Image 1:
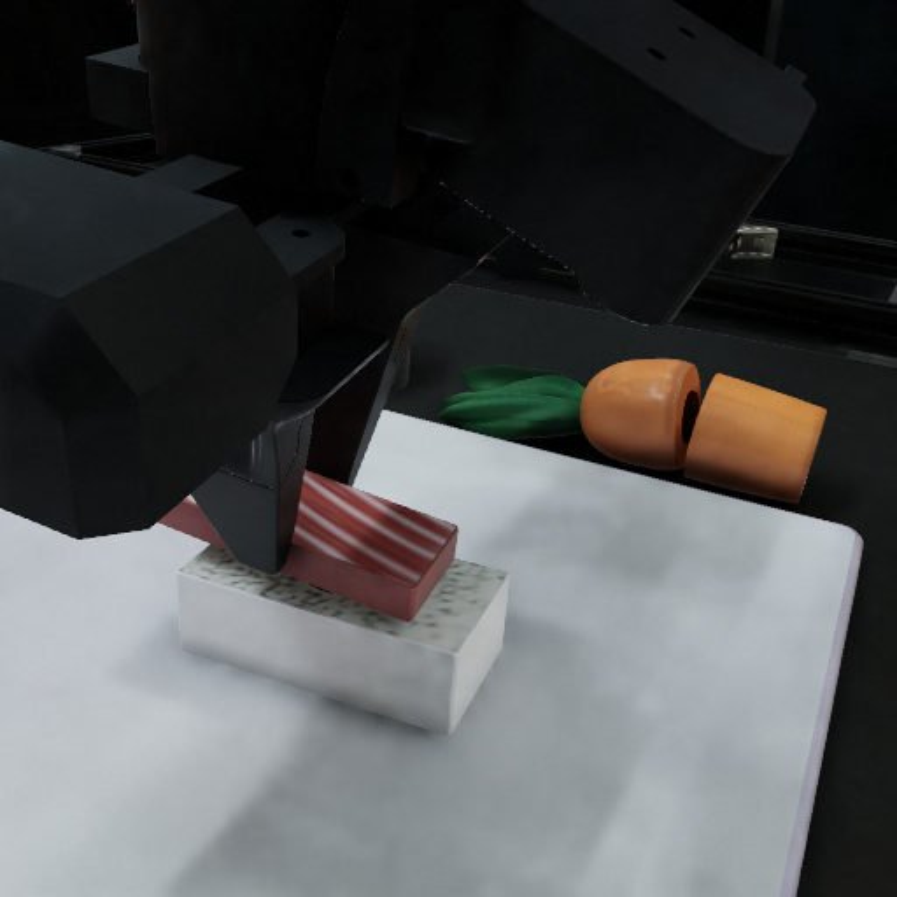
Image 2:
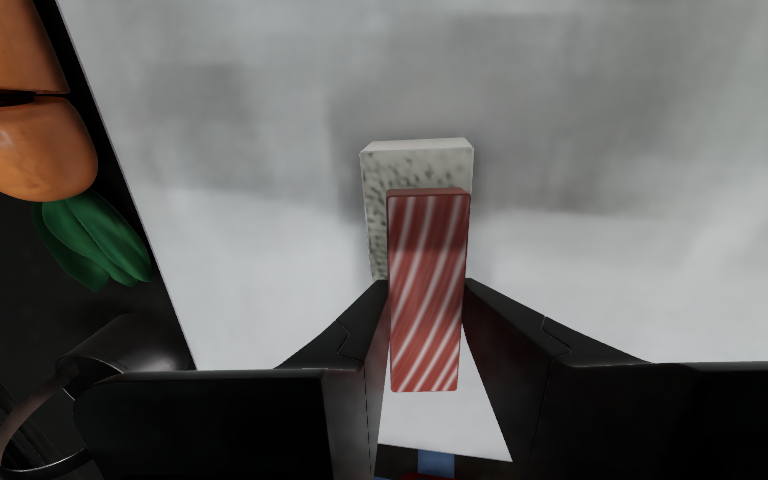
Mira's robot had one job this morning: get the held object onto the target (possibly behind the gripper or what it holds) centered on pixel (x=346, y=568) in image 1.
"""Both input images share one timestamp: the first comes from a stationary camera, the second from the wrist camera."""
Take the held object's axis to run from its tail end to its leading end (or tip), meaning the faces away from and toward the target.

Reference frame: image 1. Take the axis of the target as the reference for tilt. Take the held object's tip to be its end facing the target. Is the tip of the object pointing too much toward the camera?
No

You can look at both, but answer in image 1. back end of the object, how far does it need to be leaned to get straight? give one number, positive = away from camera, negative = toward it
+9°

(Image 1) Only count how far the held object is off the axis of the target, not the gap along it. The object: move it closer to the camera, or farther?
Closer

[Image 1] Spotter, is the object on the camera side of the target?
No

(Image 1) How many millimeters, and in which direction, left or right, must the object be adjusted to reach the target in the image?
13.4 mm, right

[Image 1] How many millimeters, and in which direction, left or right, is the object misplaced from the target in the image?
13.4 mm, left
